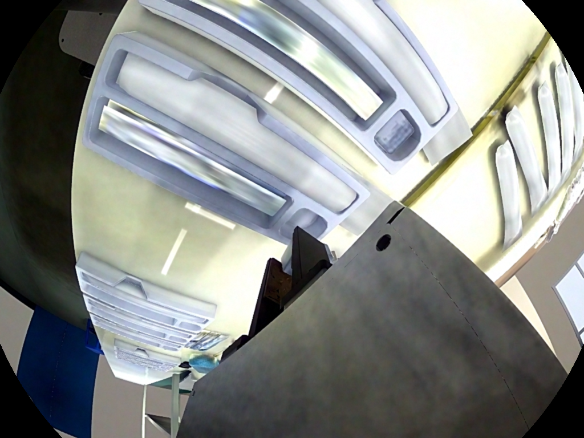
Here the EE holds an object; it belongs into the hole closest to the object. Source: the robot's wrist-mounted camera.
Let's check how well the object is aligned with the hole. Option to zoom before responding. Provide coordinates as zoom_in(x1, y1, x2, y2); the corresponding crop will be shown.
zoom_in(230, 180, 350, 300)
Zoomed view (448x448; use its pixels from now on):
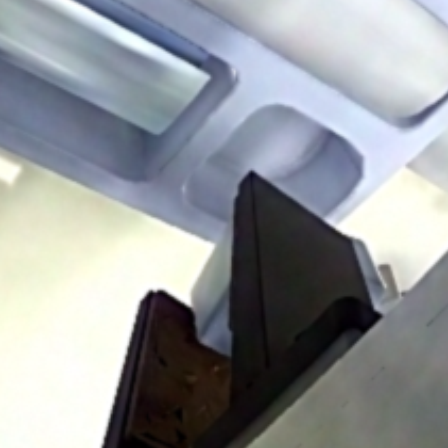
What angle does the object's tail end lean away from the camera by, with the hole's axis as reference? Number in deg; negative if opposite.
-11
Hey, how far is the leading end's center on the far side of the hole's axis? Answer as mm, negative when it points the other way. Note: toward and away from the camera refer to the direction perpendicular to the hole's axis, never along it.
-4
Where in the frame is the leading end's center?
(276, 268)
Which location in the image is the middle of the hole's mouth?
(274, 178)
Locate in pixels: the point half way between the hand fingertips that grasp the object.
(243, 275)
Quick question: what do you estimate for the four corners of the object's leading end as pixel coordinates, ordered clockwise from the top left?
(238, 197), (368, 238), (309, 329), (184, 296)
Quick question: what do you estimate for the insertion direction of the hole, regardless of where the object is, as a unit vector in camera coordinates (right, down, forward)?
[-0.13, -0.65, 0.74]
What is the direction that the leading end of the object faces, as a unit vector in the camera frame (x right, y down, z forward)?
[-0.14, -0.49, 0.86]
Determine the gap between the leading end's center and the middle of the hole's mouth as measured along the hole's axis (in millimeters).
31
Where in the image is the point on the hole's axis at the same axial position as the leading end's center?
(298, 275)
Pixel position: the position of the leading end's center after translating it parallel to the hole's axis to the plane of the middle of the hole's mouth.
(255, 170)
